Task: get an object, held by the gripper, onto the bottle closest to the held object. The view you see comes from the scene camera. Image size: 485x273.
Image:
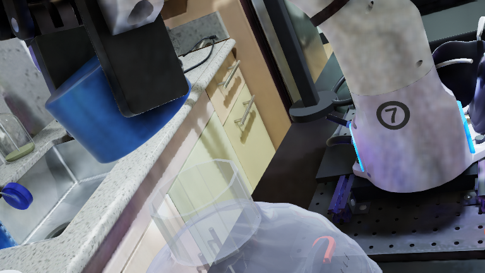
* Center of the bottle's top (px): [192, 187]
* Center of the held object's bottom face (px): [146, 122]
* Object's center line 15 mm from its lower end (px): [116, 90]
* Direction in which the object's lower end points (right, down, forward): [0.58, 0.72, 0.39]
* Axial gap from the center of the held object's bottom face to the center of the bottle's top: 28.8 mm
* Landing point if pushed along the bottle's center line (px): [182, 188]
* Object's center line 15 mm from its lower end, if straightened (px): [125, 85]
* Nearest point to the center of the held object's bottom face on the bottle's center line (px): [156, 120]
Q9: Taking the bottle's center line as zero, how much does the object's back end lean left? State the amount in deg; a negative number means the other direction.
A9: 12.9
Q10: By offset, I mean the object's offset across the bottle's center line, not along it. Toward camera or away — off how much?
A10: 3.2 mm away from the camera.
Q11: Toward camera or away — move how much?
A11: 3.2 mm toward the camera.
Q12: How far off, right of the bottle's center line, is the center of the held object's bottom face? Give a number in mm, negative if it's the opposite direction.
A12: -3.5
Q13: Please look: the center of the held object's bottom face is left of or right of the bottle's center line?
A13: Left
